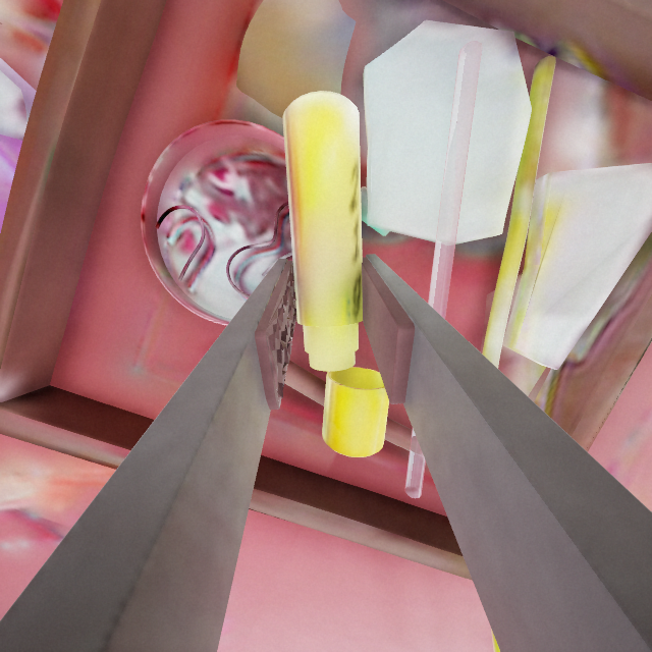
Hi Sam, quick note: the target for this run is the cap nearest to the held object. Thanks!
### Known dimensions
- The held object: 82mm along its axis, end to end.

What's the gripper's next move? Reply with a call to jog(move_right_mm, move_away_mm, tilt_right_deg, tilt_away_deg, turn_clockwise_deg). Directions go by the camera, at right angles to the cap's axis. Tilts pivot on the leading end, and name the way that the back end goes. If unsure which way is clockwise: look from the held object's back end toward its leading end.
jog(10.4, 0.1, 7, 2, 0)
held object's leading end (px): [332, 363]
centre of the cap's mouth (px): [358, 377]
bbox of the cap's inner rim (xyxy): [330, 367, 387, 389]
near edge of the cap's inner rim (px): [359, 388]
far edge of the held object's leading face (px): [334, 356]
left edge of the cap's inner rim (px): [330, 374]
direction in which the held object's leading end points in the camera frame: [0.05, 0.98, 0.19]
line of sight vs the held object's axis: 71°
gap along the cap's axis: 4.5 mm
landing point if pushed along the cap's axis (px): [331, 374]
